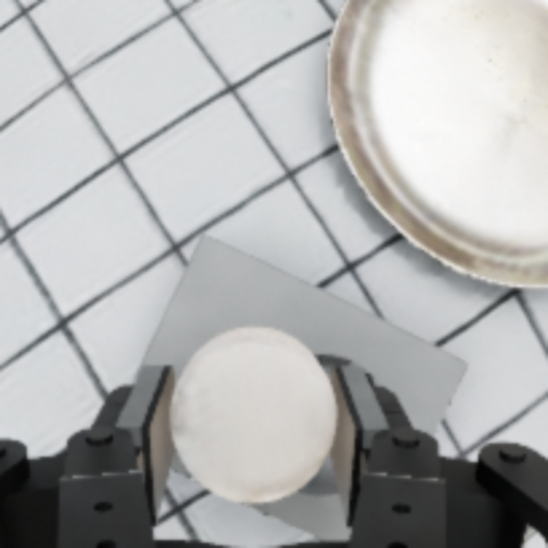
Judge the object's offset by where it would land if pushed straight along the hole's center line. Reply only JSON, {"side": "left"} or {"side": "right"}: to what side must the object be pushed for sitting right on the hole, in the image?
{"side": "right"}
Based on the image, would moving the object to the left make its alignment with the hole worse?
Yes
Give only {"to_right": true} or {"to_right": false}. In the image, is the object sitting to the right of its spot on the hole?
{"to_right": false}
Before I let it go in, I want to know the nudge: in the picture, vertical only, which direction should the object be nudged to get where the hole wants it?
Down
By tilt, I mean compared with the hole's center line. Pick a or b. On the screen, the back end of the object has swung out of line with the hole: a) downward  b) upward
a
